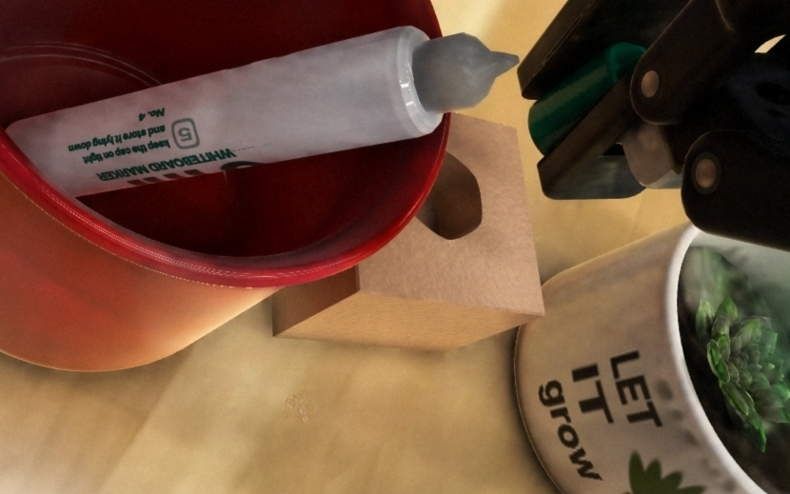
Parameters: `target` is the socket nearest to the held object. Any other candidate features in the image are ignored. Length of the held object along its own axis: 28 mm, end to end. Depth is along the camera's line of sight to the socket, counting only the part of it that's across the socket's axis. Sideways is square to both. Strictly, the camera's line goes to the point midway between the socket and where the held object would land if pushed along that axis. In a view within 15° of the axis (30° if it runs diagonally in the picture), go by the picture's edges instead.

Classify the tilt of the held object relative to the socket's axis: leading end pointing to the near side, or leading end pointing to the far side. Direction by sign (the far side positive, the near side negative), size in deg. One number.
-1

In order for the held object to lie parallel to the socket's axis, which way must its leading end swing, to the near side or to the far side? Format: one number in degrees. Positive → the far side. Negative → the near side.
1

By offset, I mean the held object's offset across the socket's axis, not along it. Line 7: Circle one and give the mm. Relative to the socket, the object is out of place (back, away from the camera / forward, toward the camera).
Back, away from the camera, 7.6 mm

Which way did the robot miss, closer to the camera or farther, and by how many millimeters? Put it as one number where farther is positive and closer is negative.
+7.6 mm

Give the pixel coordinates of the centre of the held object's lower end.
[554, 133]

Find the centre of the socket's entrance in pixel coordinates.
[443, 192]

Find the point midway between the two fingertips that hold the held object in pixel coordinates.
[574, 135]

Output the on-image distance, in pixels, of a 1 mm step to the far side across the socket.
3.1

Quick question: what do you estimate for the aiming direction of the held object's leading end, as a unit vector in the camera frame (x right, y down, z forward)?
[-0.50, 0.34, 0.80]

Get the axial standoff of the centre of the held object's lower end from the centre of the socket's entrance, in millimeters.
29.0 mm

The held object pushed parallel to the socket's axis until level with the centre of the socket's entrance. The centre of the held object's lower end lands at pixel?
[466, 186]

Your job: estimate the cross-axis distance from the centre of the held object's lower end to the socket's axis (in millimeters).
7.7 mm
